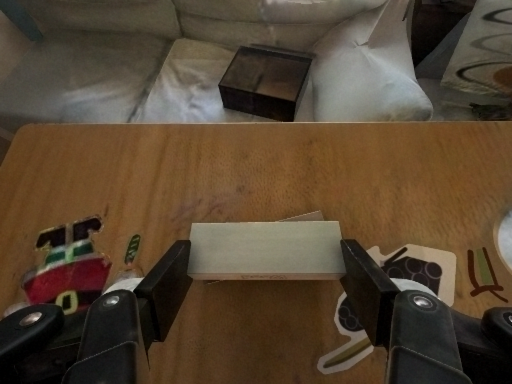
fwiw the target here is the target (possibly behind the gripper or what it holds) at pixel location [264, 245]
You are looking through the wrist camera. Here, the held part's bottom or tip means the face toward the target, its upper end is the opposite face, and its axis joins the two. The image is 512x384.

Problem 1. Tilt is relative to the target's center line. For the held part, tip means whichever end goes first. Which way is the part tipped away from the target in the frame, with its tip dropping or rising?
dropping

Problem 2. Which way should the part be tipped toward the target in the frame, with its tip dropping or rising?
rising

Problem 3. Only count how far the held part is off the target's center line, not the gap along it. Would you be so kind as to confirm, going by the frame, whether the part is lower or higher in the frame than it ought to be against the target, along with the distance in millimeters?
Lower, 5.3 mm

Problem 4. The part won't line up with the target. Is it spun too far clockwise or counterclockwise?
It's spun 14° too far clockwise.
